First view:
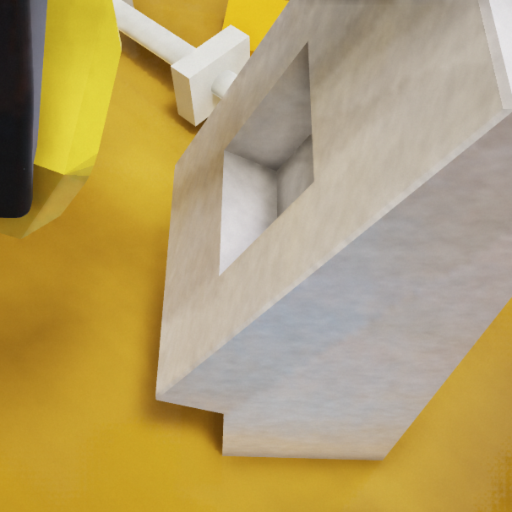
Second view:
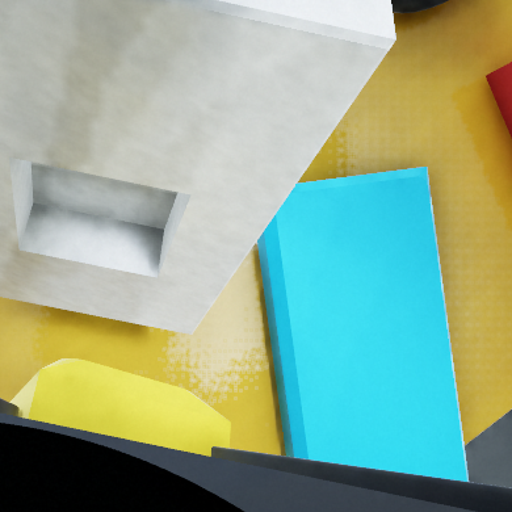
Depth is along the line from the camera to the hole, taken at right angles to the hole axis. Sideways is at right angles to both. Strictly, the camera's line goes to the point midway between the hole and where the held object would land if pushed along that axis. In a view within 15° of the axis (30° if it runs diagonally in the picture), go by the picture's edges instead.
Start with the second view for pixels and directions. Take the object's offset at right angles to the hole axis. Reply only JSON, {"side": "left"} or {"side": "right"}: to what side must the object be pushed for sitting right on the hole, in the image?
{"side": "left"}
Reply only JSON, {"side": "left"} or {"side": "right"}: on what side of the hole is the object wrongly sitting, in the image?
{"side": "right"}
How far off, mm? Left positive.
-9.5 mm
